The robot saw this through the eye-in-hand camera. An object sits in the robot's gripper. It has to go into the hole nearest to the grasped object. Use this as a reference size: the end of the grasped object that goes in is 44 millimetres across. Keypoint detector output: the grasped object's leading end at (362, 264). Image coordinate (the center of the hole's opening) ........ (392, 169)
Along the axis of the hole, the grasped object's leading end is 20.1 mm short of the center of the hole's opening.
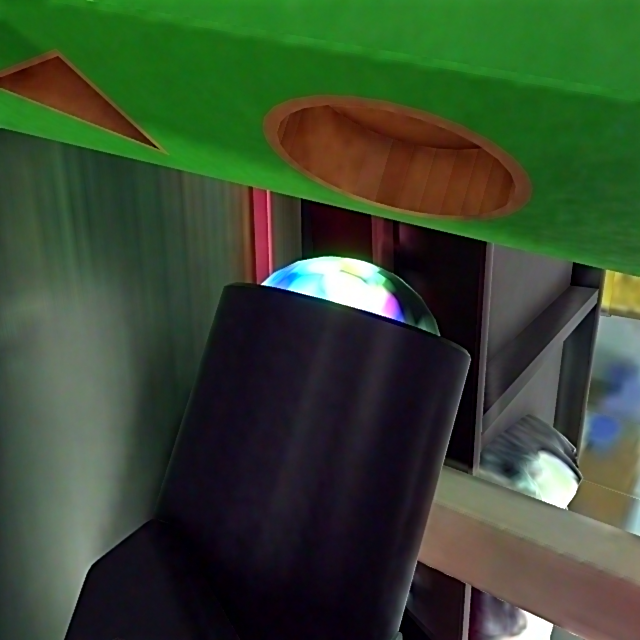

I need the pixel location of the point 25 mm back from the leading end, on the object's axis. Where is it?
(323, 401)
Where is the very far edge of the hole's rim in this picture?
(381, 204)
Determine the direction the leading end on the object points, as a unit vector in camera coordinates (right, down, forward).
[0.28, -0.96, 0.09]
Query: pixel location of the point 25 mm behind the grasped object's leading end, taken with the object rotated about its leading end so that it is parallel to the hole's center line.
(322, 401)
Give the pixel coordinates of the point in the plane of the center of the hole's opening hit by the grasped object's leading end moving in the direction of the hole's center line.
(394, 157)
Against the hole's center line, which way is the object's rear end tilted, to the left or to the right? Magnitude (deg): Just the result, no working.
0°
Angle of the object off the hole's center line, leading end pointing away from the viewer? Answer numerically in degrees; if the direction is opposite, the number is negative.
1
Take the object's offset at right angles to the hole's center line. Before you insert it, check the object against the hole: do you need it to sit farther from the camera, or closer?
Farther
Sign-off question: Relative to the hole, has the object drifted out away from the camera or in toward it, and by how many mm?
In toward the camera, 6 mm
